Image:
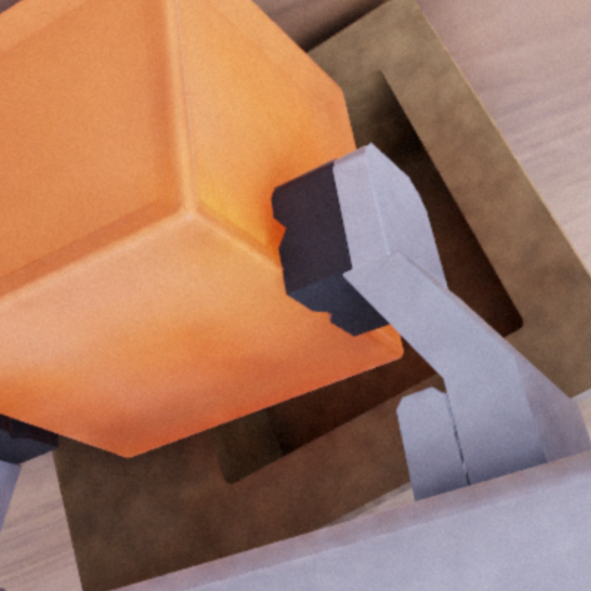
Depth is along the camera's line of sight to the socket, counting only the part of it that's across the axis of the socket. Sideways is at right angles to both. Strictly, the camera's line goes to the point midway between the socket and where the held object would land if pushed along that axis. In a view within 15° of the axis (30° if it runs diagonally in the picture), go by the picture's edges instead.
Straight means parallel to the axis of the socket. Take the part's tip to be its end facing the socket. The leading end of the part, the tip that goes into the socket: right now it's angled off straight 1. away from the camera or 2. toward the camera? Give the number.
2

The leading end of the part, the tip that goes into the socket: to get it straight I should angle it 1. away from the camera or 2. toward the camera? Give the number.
1

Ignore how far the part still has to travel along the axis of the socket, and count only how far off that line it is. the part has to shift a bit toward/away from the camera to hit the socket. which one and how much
toward, 4.0 mm

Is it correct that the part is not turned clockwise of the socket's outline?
No

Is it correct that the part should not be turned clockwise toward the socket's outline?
Yes

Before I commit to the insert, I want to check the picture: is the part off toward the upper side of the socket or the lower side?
It's off toward the lower side in the picture.

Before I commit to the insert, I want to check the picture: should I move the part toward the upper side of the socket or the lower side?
Move it toward the upper side in the picture.

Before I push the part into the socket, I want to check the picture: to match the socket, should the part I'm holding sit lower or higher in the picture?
higher
